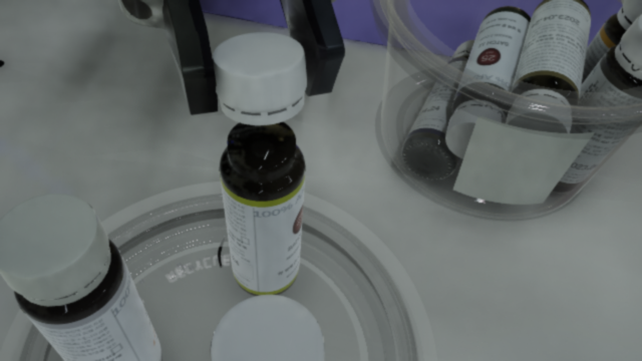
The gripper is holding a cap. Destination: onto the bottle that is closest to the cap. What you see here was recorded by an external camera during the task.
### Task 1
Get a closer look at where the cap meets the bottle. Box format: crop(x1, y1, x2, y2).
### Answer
crop(180, 30, 350, 200)
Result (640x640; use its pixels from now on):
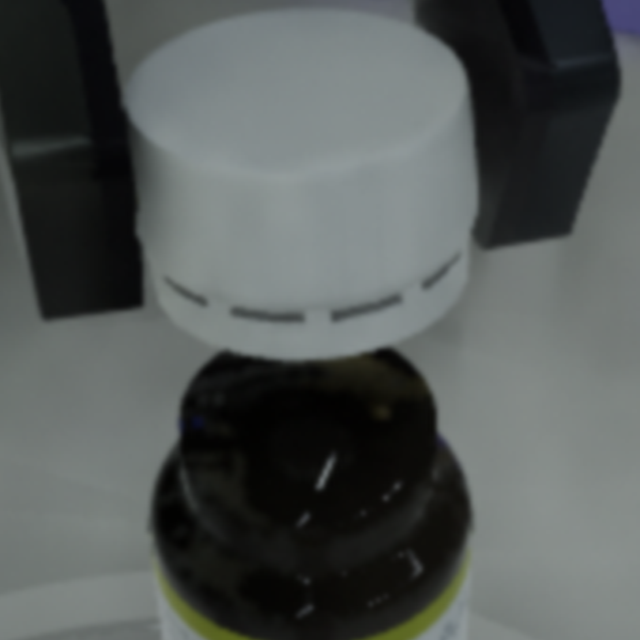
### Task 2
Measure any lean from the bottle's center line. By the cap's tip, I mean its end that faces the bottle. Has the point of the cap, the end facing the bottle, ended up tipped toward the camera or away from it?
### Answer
Toward the camera
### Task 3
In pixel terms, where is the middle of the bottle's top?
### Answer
[308, 416]
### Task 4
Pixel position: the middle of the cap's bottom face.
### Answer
[312, 270]
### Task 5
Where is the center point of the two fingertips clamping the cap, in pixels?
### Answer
[305, 215]
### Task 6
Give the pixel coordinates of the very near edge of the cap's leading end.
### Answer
[313, 362]
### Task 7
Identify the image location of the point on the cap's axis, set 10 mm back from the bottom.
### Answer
[300, 133]
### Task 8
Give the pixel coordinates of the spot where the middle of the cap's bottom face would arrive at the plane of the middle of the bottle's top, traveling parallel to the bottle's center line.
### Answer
[316, 413]
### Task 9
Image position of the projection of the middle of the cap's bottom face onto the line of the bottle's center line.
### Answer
[304, 274]
